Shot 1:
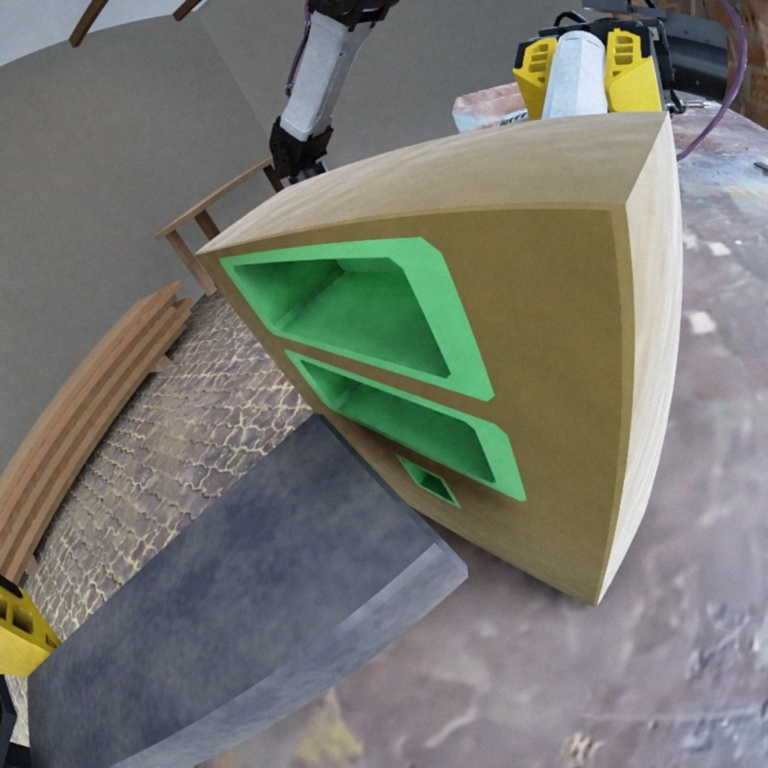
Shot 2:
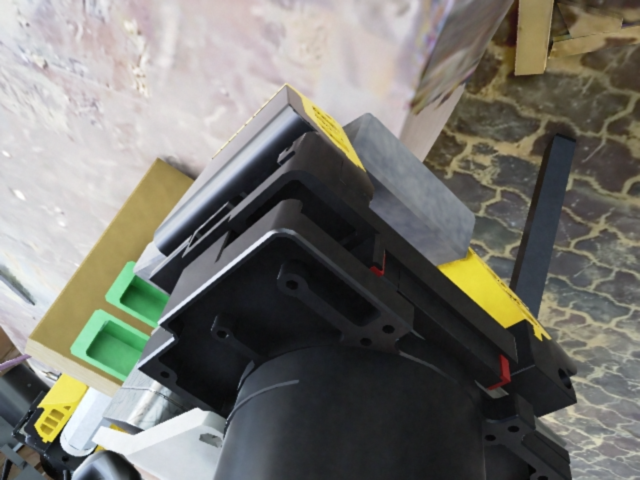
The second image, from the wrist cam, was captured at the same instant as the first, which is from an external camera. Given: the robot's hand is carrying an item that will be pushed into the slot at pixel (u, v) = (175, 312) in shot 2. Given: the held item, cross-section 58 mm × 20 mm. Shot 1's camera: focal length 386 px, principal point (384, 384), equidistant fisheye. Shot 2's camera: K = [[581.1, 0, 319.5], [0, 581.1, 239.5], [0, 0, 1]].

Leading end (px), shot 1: (384, 481)
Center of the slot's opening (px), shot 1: (383, 413)
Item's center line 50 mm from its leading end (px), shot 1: (239, 605)
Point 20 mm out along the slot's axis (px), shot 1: (327, 477)
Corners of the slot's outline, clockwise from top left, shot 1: (297, 358), (472, 424), (497, 486), (334, 407)
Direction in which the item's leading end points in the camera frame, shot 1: [0.74, -0.65, 0.18]
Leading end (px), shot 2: (183, 286)
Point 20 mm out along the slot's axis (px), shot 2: (185, 303)
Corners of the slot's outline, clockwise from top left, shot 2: (138, 269), (229, 322), (212, 355), (117, 301)
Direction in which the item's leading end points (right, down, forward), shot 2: [-0.62, 0.25, 0.74]
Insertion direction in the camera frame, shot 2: [-0.46, 0.34, 0.82]
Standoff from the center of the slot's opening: 11 mm
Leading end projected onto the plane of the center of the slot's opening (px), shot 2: (177, 292)
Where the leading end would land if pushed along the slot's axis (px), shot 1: (413, 446)
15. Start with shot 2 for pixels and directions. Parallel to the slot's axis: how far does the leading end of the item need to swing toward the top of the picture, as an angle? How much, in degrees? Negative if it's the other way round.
-3
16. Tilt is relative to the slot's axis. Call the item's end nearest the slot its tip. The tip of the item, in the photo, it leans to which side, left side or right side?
left
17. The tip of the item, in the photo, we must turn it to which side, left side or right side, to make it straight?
right
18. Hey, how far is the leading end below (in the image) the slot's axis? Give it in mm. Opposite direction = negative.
-12
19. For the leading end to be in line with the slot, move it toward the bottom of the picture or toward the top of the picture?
Down
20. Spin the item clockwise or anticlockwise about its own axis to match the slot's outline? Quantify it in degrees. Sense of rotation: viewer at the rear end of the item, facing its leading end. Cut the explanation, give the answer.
Clockwise, 1 degree
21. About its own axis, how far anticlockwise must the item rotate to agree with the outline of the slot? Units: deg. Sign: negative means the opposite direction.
-1
